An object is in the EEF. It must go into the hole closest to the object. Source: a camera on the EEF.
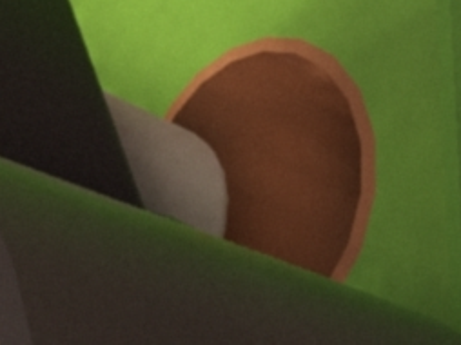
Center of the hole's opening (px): (240, 192)
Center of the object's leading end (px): (167, 230)
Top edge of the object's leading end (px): (202, 137)
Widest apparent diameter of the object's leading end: 200 px
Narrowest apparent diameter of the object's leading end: 116 px
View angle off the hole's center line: 50°
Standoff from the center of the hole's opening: 2.9 mm
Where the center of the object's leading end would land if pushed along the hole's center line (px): (211, 249)

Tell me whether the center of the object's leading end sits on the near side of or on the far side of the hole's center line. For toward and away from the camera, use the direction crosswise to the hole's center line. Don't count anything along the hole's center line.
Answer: Far side

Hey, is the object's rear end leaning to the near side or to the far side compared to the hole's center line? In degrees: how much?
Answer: Far side, 4°

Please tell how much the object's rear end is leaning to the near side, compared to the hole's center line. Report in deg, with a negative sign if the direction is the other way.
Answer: -4

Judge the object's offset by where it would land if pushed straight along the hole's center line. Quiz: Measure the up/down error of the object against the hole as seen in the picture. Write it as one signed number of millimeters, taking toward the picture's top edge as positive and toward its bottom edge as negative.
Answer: -3.2 mm

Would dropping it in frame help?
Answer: No

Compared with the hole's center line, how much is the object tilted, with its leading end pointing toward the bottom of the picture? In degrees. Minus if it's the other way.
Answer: 1
